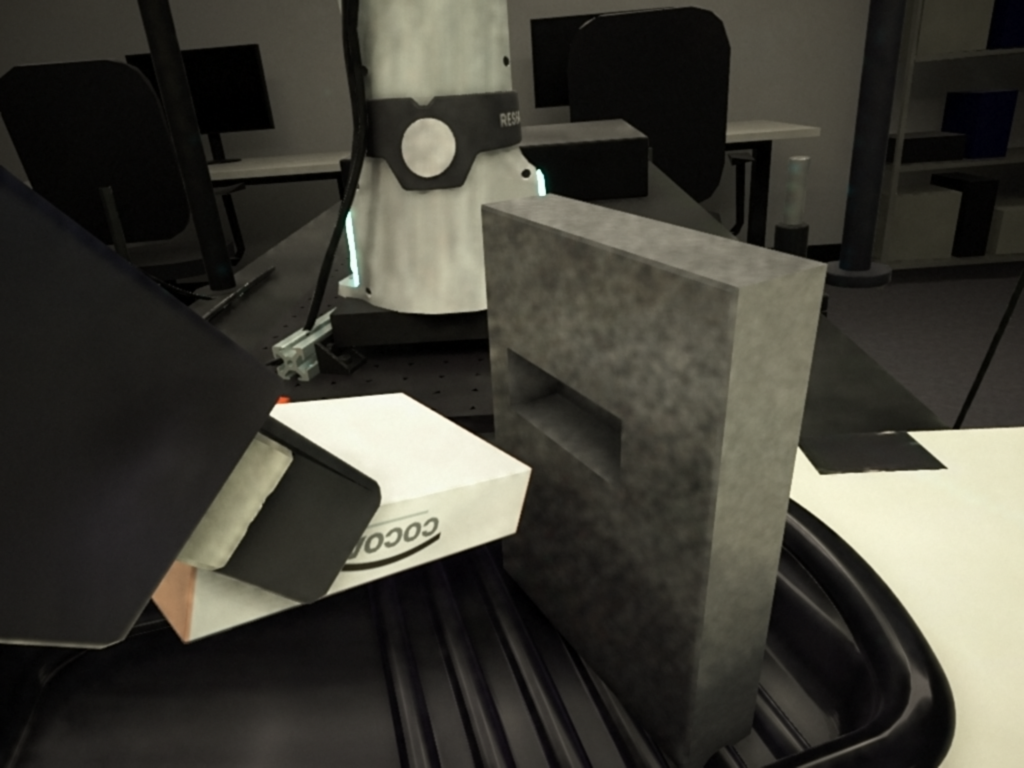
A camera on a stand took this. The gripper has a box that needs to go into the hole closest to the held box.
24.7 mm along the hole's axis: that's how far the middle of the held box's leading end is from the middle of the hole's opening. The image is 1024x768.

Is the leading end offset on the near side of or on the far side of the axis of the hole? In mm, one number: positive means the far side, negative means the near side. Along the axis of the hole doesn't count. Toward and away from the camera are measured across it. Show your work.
Leading end at (455, 458), hole at (558, 412)
Gap along the axis ≈ 24.7 mm
Pushed straight in, it lands at (541, 428)
Its miss has a component of 21.1 px to the far side
Scale that way ≈ 1.88 px/mm
Offset = 21.1 / 1.88 = 11.2 mm
Answer: 11.2
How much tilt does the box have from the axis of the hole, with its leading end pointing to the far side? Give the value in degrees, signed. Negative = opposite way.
23
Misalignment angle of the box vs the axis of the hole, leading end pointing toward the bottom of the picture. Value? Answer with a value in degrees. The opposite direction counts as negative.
6
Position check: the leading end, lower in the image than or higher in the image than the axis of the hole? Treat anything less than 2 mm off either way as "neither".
lower
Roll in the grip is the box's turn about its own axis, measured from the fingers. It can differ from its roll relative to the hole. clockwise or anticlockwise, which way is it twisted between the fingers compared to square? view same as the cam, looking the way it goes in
clockwise
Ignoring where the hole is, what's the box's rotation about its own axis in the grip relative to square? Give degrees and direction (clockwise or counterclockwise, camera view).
6° clockwise
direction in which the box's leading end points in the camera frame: [0.67, -0.06, 0.74]
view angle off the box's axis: 48°
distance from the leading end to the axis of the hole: 11.5 mm
